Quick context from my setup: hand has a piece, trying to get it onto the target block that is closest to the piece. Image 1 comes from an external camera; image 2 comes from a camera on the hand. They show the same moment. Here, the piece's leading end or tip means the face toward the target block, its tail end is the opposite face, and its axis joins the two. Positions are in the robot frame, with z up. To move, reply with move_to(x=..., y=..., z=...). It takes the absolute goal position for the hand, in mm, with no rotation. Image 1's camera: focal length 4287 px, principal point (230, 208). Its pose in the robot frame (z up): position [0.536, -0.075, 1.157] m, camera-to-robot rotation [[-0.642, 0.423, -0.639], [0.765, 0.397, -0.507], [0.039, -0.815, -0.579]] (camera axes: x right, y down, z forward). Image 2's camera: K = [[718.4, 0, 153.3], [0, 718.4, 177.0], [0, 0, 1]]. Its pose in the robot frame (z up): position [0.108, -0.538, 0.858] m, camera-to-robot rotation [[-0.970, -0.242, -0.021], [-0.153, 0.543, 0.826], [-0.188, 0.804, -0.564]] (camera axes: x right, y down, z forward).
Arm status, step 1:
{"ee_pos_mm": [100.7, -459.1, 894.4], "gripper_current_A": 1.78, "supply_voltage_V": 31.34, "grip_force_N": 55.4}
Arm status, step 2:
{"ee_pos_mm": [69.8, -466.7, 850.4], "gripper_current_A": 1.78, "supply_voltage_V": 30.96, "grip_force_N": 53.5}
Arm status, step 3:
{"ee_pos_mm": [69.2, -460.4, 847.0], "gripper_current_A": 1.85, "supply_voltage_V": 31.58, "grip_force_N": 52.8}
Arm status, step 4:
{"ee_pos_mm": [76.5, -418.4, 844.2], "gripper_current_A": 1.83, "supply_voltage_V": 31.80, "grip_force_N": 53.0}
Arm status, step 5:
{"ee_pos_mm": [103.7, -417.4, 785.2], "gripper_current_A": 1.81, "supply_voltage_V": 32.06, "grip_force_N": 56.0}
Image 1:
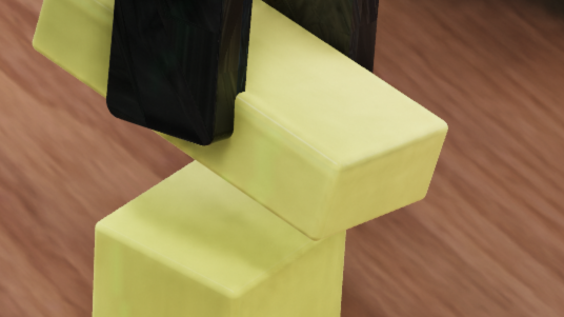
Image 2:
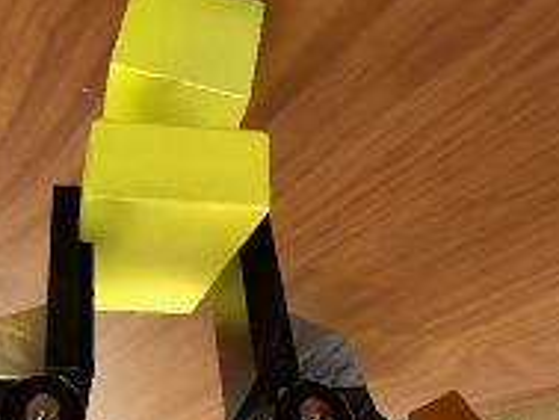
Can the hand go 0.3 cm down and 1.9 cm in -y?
move_to(x=103.7, y=-436.4, z=782.2)

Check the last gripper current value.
1.81 A

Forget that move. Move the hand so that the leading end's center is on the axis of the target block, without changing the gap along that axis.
move_to(x=103.9, y=-417.3, z=785.2)
